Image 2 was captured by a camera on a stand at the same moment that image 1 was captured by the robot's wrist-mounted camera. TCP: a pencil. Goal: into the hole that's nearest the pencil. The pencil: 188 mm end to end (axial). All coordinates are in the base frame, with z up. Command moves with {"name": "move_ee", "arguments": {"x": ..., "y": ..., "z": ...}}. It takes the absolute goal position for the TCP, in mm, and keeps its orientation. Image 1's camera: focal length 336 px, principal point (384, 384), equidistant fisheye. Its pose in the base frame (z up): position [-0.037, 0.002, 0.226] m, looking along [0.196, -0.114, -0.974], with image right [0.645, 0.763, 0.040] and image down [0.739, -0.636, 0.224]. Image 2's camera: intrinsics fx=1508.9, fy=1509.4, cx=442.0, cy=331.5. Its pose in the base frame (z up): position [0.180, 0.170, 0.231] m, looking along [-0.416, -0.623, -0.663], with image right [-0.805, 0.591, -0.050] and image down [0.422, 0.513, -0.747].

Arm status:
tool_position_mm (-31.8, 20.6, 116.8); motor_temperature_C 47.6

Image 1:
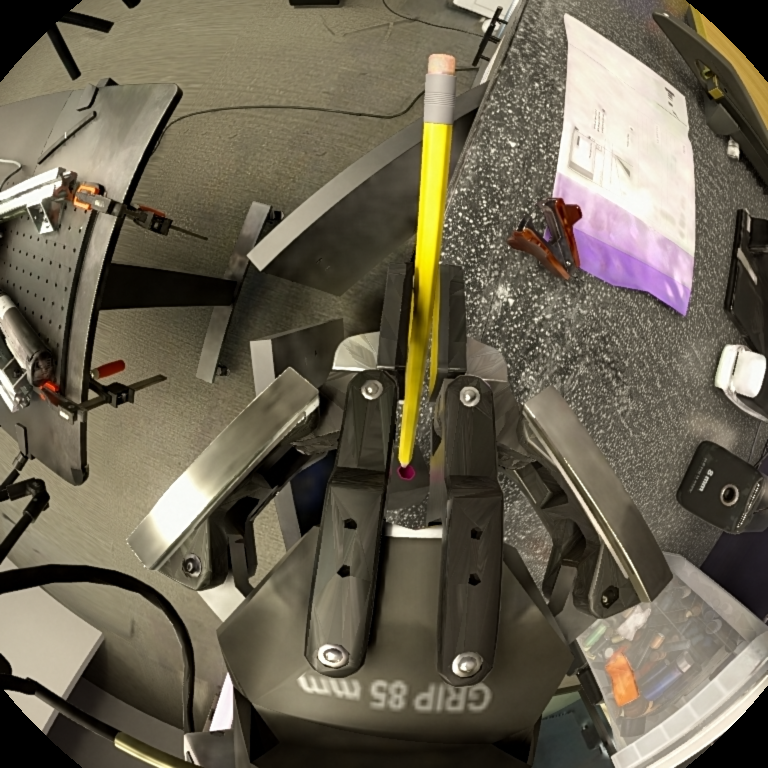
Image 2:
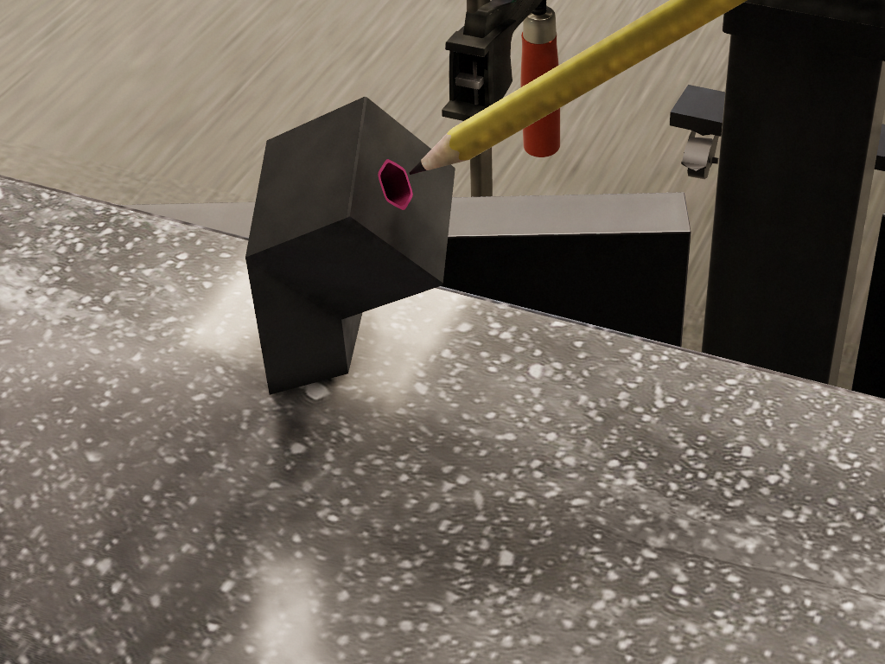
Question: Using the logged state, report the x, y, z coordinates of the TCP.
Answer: (-31.8, 20.6, 116.8)
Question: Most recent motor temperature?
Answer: 47.6 C
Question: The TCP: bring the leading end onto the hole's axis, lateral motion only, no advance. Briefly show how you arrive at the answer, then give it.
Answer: Now at (-31.8, 20.6, 116.8)
Move by (2.0, 1.4, 0.0)
x: -31.8 + 2.0 = -29.8
y: 20.6 + 1.4 = 22.0
z: 116.8 + 0.0 = 116.8
Answer: {"name": "move_ee", "arguments": {"x": -29.8, "y": 22.0, "z": 116.8}}
